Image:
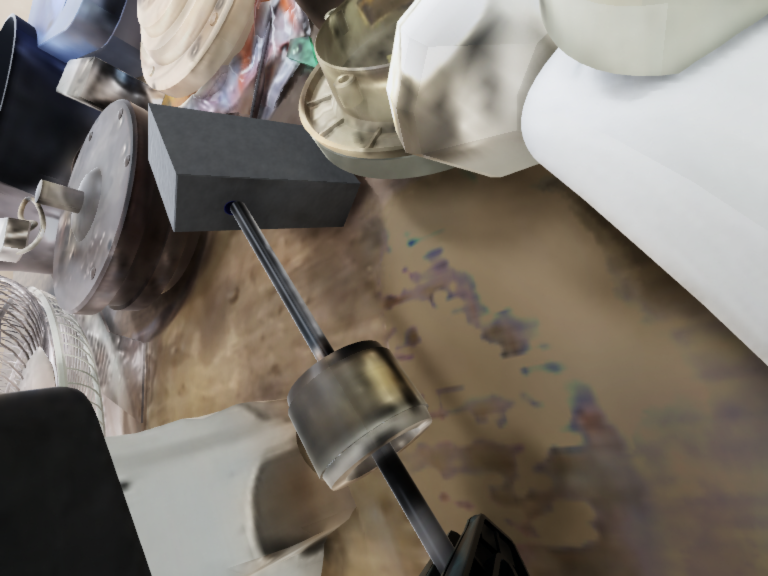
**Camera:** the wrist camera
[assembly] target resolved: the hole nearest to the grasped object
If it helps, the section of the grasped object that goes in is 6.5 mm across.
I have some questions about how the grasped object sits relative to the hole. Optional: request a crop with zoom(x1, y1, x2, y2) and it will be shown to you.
zoom(160, 140, 270, 250)
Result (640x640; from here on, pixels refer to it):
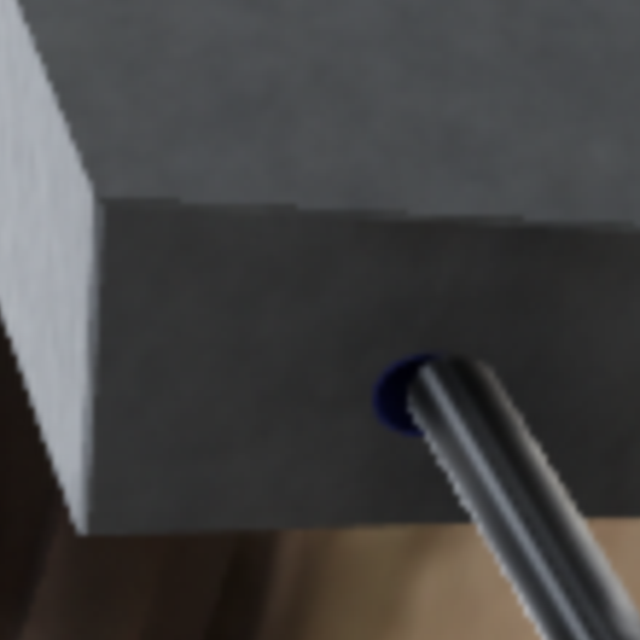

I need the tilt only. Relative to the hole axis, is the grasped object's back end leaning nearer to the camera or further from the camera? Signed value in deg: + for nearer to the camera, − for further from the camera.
-1

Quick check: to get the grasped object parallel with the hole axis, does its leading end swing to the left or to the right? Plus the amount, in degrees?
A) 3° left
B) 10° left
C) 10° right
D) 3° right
D

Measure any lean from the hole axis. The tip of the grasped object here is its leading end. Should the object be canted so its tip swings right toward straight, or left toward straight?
Right

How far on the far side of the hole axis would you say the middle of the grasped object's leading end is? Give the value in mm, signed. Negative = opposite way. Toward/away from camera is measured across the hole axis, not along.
-7.1

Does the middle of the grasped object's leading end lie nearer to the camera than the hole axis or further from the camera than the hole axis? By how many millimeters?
Nearer, 7.1 mm
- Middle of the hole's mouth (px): (425, 395)
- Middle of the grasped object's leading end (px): (447, 383)
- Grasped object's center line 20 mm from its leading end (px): (548, 554)
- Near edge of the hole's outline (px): (408, 359)
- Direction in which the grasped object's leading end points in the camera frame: [-0.54, -0.71, 0.46]
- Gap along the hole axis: 7.9 mm
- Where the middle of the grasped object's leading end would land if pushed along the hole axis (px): (416, 320)
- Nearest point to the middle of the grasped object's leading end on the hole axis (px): (456, 457)
